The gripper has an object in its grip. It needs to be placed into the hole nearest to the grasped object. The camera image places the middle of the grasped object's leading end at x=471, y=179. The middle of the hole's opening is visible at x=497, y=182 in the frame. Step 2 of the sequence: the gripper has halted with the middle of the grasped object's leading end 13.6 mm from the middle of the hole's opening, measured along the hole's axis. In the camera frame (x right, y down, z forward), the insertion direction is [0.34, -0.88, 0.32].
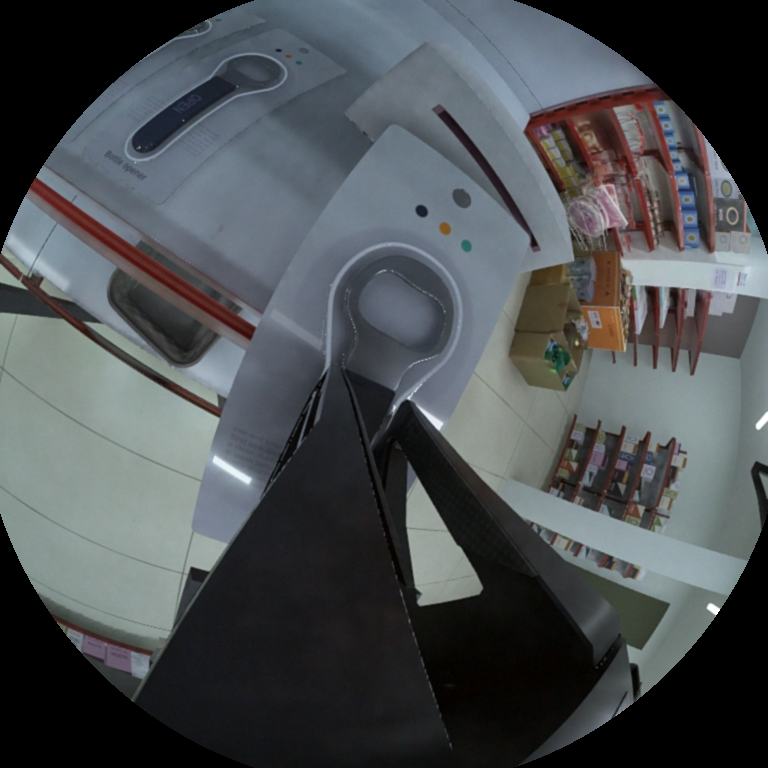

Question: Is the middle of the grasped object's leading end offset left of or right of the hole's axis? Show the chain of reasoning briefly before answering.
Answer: Leading end at x=471, y=179, hole at x=497, y=182
Gap along the axis ≈ 13.6 mm
Pushed straight in, it lands at x=475, y=167
Its miss has a component of 24.4 px left
Scale that way ≈ 2.42 px/mm
Offset = 24.4 / 2.42 = 10.1 mm
=> Left
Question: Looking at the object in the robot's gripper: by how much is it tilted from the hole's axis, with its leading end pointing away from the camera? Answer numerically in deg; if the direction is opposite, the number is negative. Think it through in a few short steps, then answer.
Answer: Leading end at x=471, y=179
50 mm back along its center line: x=415, y=283
If it were straight, that would be at x=445, y=258
The difference has a component of 40.7 px away from the camera
At about 2.38 px/mm, that's 40.7 / 2.38 = 17.1 mm
Its back end leans asin(17.1 / 50) = 20° that way, so its leading end points towards the camera
=> -20
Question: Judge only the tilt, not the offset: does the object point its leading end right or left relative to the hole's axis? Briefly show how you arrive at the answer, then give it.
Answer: Leading end at x=471, y=179
50 mm back along its center line: x=415, y=283
If it were straight, that would be at x=445, y=258
The difference has a component of 28.4 px left
At about 3.5 px/mm, that's 28.4 / 3.5 = 8.1 mm
Its back end leans asin(8.1 / 50) = 9° that way, so its leading end points right
=> Right
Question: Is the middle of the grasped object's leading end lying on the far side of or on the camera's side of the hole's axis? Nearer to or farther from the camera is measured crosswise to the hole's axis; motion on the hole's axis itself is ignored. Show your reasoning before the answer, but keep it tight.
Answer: Leading end at x=471, y=179, hole at x=497, y=182
Gap along the axis ≈ 13.6 mm
Pushed straight in, it lands at x=475, y=167
Its miss has a component of 8.9 px towards the camera
Scale that way ≈ 1.99 px/mm
Offset = 8.9 / 1.99 = 4.5 mm
=> Camera's side
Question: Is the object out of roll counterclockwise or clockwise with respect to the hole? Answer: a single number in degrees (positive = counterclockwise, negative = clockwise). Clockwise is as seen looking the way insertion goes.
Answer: 11
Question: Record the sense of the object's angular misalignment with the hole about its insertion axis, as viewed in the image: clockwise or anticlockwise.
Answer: anticlockwise
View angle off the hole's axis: 25 degrees
